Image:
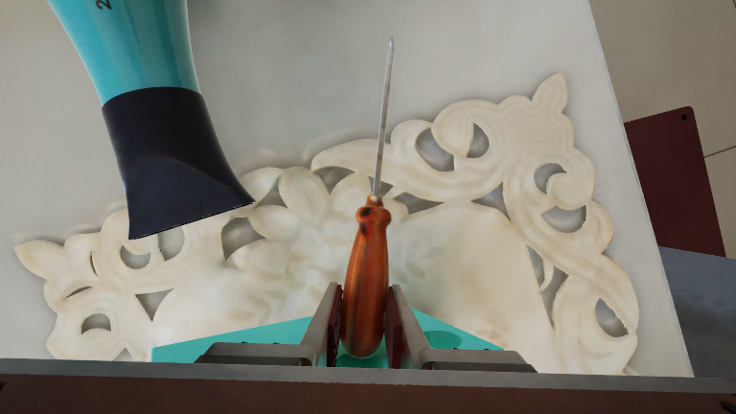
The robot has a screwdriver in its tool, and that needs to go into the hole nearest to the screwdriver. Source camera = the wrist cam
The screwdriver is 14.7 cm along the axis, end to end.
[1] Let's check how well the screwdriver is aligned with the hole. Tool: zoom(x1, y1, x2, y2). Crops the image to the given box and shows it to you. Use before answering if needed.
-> zoom(260, 110, 530, 380)
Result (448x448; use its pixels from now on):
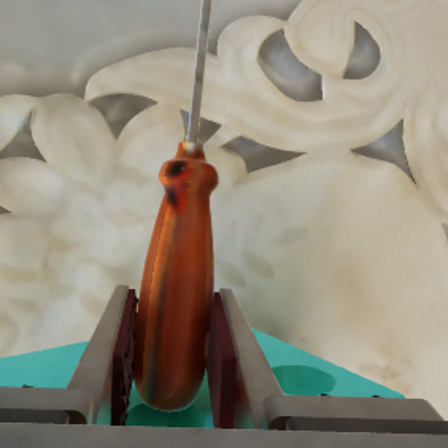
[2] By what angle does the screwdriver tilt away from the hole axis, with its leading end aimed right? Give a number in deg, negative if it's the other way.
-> -7
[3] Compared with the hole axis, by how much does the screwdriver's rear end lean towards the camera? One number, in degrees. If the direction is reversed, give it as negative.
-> -7
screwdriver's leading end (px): (164, 407)
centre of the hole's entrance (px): (164, 419)
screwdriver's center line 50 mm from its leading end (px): (184, 216)
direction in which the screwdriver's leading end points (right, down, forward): [-0.10, 0.99, -0.10]
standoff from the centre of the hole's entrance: 2 mm
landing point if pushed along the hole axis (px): (164, 414)
